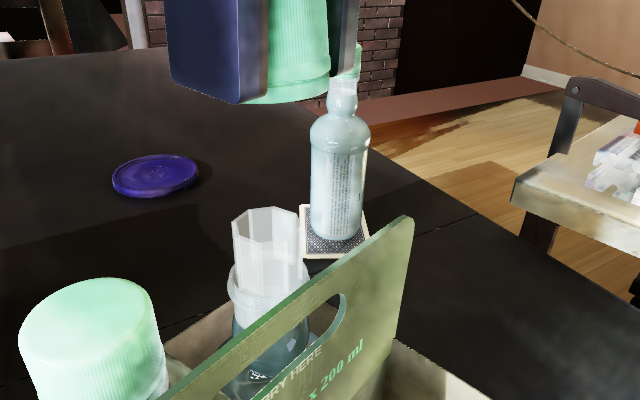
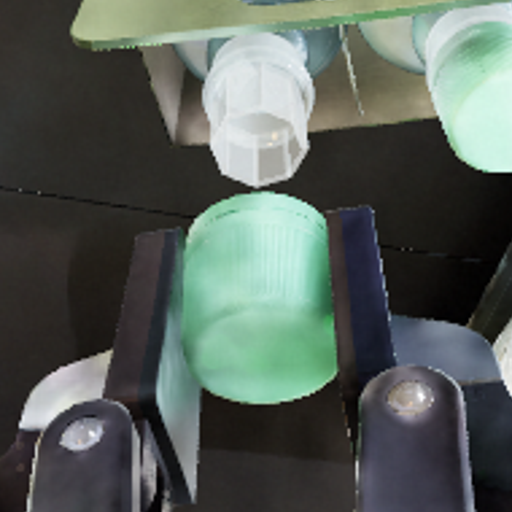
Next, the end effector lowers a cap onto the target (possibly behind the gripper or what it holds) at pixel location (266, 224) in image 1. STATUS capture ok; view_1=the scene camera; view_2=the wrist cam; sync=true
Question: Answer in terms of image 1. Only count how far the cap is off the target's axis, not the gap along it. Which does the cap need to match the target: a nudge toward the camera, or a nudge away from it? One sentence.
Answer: It needs a nudge away from the camera.
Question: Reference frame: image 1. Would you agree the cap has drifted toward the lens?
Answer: Yes
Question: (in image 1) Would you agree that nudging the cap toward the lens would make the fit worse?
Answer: Yes
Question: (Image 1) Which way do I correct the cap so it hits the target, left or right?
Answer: left
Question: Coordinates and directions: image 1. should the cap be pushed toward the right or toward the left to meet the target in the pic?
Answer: toward the left
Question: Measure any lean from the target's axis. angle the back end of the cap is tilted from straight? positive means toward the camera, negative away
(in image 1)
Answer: -4°
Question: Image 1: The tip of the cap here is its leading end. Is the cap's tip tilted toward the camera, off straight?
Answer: Yes.
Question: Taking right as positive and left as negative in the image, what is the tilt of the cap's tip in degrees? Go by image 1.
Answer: 4°
